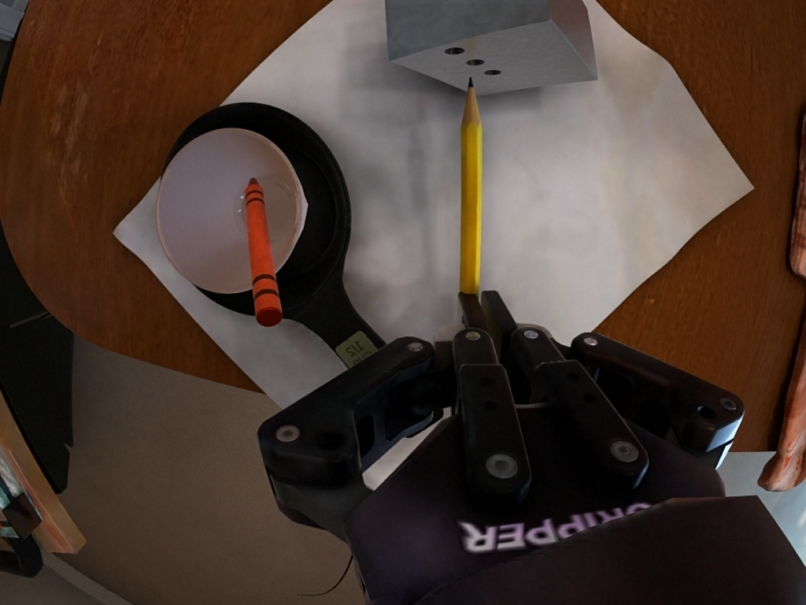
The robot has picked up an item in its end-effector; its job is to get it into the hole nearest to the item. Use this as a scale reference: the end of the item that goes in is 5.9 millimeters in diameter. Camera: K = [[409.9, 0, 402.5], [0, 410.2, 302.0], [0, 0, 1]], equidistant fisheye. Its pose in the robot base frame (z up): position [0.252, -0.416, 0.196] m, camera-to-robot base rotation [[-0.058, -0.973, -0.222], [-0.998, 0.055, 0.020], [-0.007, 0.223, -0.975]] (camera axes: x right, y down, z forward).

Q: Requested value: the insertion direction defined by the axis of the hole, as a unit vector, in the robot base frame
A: [1.00, 0.00, 0.00]
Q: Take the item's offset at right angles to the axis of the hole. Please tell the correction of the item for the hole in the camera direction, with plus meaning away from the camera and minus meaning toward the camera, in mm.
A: -2.8 mm
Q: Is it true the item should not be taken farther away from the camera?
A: Yes
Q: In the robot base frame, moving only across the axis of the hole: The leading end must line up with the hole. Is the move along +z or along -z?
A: +z
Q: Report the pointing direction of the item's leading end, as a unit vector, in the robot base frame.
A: [0.99, -0.04, 0.13]
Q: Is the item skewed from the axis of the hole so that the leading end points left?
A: No
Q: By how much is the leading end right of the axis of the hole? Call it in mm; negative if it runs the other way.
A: -2.2
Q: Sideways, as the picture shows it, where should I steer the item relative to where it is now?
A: Further right
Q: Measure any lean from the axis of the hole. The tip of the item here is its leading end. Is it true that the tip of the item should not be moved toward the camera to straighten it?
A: Yes
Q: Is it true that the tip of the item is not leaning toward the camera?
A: No
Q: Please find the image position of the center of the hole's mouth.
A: [475, 62]
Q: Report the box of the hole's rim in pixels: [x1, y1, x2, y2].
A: [466, 59, 484, 65]
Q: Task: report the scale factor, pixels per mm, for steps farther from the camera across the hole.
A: 0.9
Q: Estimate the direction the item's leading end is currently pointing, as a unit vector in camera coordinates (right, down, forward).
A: [-0.02, -0.94, -0.35]
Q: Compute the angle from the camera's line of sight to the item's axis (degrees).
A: 79°
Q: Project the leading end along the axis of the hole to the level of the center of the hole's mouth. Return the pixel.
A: [469, 65]
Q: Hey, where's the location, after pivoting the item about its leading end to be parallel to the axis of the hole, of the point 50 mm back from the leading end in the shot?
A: [479, 208]
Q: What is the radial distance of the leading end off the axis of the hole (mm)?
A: 3.6 mm
